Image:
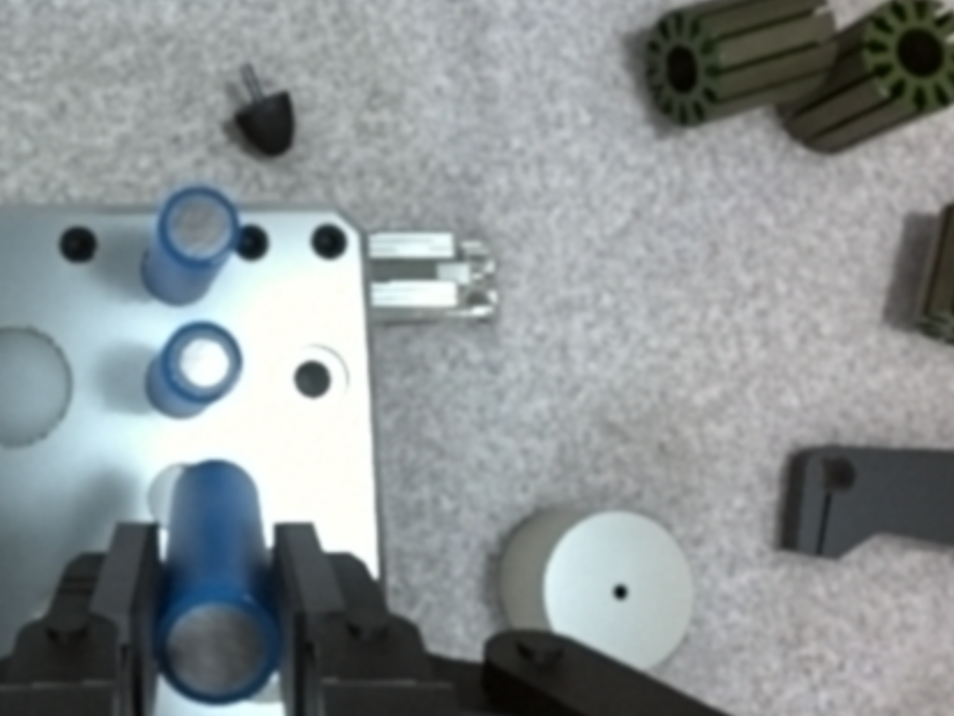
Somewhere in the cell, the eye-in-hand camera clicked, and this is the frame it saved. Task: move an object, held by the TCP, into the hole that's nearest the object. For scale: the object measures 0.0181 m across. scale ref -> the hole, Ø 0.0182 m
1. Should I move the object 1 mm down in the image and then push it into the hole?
Not yet. Swing the object's tail end 7 degrees right and 18 degrees up in the image, pivoting on its leading end. Then make that move, and guide it straight in.
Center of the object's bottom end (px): (216, 499)
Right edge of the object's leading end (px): (261, 500)
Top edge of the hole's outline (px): (186, 462)
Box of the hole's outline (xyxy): [150, 463, 221, 534]
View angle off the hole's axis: 6 degrees
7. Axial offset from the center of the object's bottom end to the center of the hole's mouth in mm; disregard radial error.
Unclear when looking along the axis: probably 47 to 74 mm. A side view would help.
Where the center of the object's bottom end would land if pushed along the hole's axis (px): (185, 495)
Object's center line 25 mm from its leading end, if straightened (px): (235, 501)
